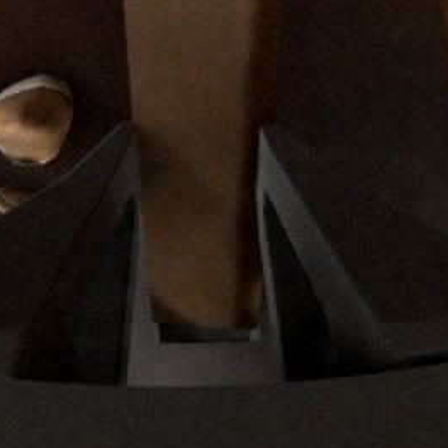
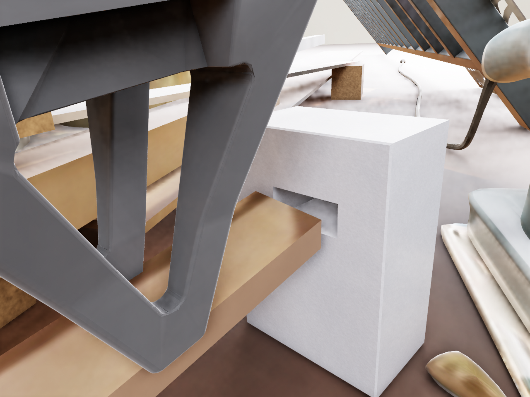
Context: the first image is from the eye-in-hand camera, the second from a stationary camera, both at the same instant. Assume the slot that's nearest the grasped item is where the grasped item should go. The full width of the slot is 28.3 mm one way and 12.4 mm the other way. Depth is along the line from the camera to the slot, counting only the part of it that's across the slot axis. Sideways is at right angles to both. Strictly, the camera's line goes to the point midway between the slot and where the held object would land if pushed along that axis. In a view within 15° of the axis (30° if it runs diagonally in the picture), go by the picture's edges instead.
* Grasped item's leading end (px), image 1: (206, 309)
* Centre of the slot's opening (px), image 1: (207, 322)
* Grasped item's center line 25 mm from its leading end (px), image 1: (206, 246)
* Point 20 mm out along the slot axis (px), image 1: (209, 288)
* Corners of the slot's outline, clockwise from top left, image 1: (155, 305), (256, 301), (260, 339), (155, 343)
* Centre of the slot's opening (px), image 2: (303, 211)
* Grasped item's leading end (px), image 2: (287, 218)
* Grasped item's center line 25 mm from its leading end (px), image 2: (233, 259)
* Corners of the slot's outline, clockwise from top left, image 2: (272, 186), (337, 204), (337, 238), (274, 217)
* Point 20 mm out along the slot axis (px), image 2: (263, 231)
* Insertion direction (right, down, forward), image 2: [0.69, -0.29, 0.66]
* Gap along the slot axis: 9 mm
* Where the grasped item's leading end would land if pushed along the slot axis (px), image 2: (304, 210)
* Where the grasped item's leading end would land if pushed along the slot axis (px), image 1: (206, 324)

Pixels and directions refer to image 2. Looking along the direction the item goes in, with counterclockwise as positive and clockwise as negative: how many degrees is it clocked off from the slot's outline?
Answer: -8°

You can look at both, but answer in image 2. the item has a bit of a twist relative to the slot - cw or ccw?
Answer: cw

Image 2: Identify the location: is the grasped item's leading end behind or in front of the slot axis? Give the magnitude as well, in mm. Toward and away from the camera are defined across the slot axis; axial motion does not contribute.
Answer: 1 mm in front

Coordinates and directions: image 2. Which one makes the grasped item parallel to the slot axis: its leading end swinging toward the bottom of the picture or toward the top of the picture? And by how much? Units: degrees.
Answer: 9 degrees down

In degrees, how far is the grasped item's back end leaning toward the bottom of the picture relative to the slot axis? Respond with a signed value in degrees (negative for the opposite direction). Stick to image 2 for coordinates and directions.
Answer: 9

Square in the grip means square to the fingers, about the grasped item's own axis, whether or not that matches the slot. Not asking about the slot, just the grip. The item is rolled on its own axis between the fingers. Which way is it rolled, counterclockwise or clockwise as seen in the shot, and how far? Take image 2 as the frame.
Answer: Clockwise, 7°

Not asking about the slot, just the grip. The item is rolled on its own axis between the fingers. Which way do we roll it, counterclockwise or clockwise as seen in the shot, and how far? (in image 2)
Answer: Counterclockwise, 7°

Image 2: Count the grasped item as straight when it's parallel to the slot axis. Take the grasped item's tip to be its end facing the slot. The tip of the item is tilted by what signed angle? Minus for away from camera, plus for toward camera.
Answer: +5°

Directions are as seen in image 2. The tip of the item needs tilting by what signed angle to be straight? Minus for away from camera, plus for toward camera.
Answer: -5°

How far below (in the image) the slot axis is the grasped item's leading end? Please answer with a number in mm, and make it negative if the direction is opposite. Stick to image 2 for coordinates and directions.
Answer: 0
